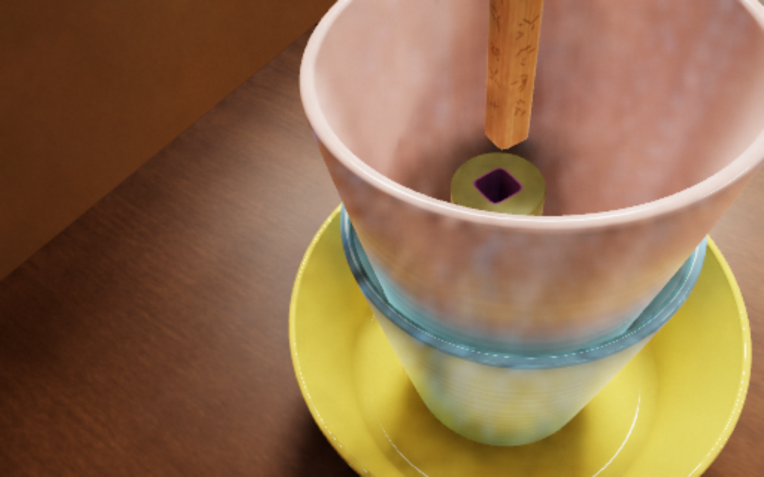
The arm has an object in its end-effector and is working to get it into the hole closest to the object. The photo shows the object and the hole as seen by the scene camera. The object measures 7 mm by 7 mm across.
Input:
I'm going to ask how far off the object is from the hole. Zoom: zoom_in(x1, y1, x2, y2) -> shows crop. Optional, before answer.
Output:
zoom_in(370, 20, 630, 280)
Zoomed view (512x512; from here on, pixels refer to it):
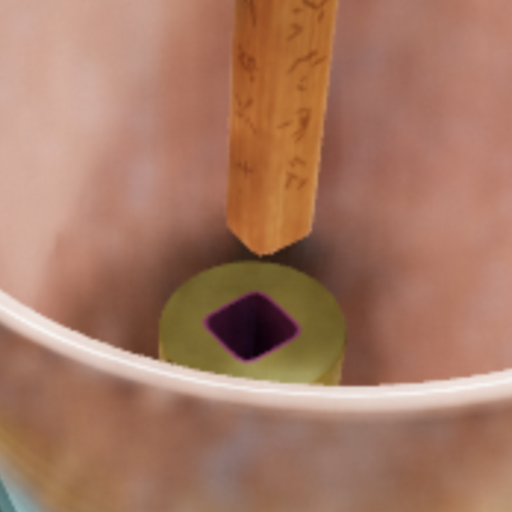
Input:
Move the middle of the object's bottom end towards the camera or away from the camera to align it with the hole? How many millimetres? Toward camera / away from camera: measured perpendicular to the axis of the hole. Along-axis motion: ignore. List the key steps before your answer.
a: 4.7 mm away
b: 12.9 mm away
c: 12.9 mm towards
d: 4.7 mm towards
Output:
Bottom at (267, 229), hole at (251, 326)
Gap along the axis ≈ 20.3 mm
Pushed straight in, it lands at (258, 356)
Its miss has a component of 29.8 px towards the camera
Scale that way ≈ 6.35 px/mm
Offset = 29.8 / 6.35 = 4.7 mm
=> a
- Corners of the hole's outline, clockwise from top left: (200, 320), (257, 289), (303, 331), (244, 364)
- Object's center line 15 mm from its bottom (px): (276, 110)
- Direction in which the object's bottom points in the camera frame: [0.12, 0.60, 0.79]
